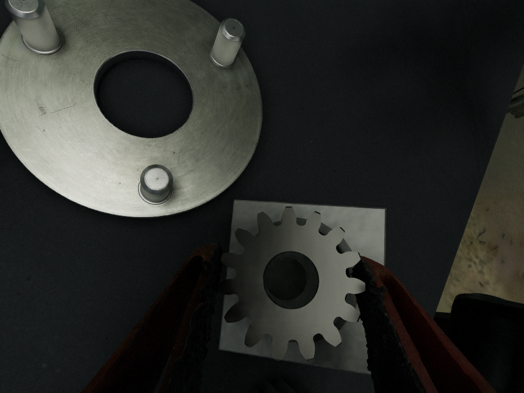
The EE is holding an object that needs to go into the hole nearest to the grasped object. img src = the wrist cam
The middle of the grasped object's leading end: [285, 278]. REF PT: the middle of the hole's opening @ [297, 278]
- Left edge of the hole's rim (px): [245, 277]
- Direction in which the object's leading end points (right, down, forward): [0.02, 0.25, 0.97]
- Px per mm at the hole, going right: 2.5
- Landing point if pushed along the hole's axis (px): [289, 275]
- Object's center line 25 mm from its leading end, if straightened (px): [275, 285]

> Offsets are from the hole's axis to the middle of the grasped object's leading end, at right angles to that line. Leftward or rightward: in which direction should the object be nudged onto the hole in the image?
Rightward

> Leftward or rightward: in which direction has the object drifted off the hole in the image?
Leftward

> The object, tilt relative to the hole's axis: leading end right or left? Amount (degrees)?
Left, 10°

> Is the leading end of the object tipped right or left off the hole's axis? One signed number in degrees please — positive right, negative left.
-10

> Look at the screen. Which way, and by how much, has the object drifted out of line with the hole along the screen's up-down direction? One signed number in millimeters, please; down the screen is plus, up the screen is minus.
-1.0 mm

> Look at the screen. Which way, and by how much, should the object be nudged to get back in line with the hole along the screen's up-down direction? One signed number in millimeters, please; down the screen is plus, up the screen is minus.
+1.0 mm

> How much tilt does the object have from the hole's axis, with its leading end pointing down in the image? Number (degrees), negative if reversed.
4

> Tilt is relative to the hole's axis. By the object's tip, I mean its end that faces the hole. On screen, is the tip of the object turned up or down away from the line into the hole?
down
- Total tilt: 11°
